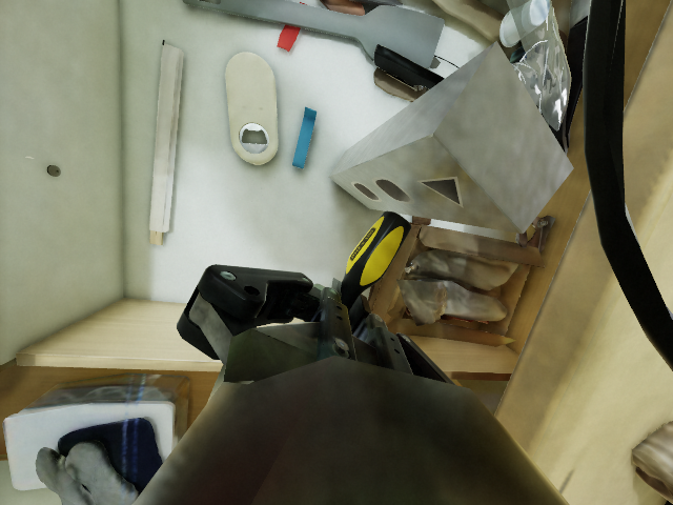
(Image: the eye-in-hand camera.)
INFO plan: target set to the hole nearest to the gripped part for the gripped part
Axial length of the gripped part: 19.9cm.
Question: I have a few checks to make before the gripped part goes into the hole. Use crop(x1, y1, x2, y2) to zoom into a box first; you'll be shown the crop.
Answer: crop(320, 180, 480, 340)
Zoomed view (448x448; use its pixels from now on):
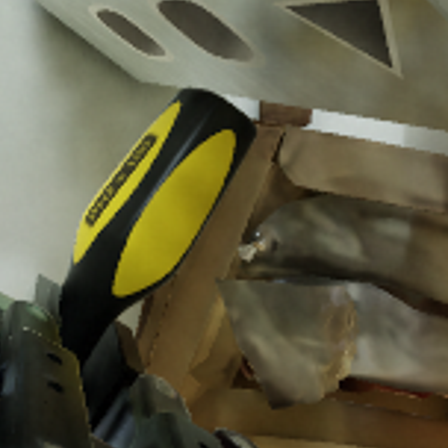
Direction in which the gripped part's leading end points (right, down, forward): [0.55, -0.83, -0.10]
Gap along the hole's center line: 12.4 mm
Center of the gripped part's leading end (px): [224, 102]
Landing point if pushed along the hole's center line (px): [251, 64]
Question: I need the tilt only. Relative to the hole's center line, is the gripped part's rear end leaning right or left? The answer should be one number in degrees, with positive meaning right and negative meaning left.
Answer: +1
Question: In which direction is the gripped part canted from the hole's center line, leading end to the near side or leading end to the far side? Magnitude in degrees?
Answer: 0°
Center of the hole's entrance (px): [204, 30]
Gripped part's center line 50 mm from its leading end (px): [120, 254]
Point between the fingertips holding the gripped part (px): [65, 327]
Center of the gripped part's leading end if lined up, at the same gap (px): [177, 70]
